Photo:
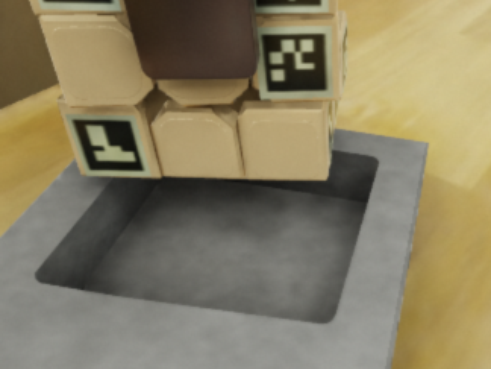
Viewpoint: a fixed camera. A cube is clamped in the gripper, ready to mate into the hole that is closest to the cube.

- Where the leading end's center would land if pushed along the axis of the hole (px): [231, 135]
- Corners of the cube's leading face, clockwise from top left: [156, 66], [347, 73], [327, 188], [77, 179]
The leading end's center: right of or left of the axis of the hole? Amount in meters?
Right, 0.0018 m
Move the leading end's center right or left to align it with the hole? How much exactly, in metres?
Left, 0.0018 m
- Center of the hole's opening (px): [230, 209]
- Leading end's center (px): [230, 119]
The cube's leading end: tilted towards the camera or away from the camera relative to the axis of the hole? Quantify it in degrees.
Towards, 1.3 degrees
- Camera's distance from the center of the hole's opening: 14.7 cm
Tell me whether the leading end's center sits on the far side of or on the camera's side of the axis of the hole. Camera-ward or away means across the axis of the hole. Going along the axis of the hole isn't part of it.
Far side
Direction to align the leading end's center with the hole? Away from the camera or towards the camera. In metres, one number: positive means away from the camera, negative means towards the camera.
-0.0314
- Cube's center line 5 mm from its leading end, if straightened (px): [228, 102]
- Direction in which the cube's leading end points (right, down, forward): [-0.02, 0.76, 0.65]
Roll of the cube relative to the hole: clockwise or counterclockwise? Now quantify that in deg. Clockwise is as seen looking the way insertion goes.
Counterclockwise, 6.6 degrees
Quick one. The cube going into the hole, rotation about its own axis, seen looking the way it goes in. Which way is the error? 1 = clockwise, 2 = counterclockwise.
2
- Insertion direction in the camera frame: [-0.09, 0.75, 0.65]
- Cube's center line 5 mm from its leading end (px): [227, 102]
